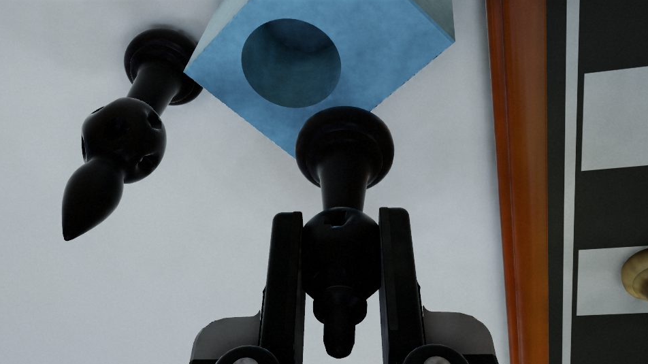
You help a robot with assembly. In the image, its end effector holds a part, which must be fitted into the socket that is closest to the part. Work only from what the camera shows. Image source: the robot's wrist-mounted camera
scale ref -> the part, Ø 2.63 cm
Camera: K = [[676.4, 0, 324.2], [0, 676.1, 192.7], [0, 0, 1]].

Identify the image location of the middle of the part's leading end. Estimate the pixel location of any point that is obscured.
(344, 144)
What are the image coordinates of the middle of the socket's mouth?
(291, 65)
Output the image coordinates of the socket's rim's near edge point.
(298, 19)
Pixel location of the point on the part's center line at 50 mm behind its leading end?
(340, 285)
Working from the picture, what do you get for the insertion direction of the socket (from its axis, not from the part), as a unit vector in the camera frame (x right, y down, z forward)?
[0.11, -0.64, 0.76]
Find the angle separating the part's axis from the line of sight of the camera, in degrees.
37°
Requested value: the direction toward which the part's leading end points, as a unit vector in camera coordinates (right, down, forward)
[0.04, -0.65, 0.76]
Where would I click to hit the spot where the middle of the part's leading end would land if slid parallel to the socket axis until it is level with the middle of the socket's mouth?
(350, 104)
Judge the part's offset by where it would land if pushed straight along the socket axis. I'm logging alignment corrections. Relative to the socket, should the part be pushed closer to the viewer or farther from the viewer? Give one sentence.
It should be pushed closer to the viewer.
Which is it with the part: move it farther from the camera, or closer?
Move it closer to the camera, 8.5 mm.
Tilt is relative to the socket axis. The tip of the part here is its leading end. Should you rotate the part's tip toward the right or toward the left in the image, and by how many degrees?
Toward the right, 4°
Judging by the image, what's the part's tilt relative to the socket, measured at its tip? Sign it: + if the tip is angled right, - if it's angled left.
-4°
